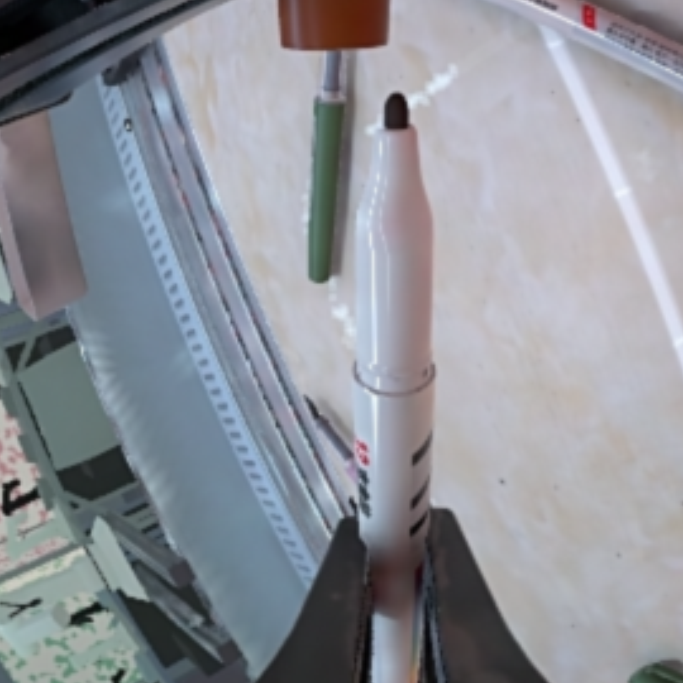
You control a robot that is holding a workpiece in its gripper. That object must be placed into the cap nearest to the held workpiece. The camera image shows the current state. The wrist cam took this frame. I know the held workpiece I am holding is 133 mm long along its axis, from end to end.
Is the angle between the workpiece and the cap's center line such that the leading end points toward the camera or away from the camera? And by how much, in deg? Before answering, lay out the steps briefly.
Leading end at (396, 92)
50 mm back along its center line: (393, 465)
If it were straight, that would be at (398, 487)
The difference has a component of 20.5 px away from the camera
At about 5.18 px/mm, that's 20.5 / 5.18 = 4.0 mm
Its back end leans asin(4.0 / 50) = 5° that way, so its leading end points toward the camera
Answer: 5° toward
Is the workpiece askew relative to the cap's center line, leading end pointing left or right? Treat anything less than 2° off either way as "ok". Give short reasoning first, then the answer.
Leading end at (396, 92)
50 mm back along its center line: (393, 465)
If it were straight, that would be at (398, 487)
The difference has a component of 3.1 px left
At about 7.6 px/mm, that's 3.1 / 7.6 = 0.4 mm
Its back end leans asin(0.4 / 50) = 0° that way
Answer: ok
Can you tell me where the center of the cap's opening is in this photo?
(334, 45)
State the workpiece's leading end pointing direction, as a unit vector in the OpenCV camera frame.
[0.02, -0.91, -0.41]
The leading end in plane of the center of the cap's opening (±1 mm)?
No
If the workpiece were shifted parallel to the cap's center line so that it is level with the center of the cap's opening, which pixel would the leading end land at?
(396, 48)
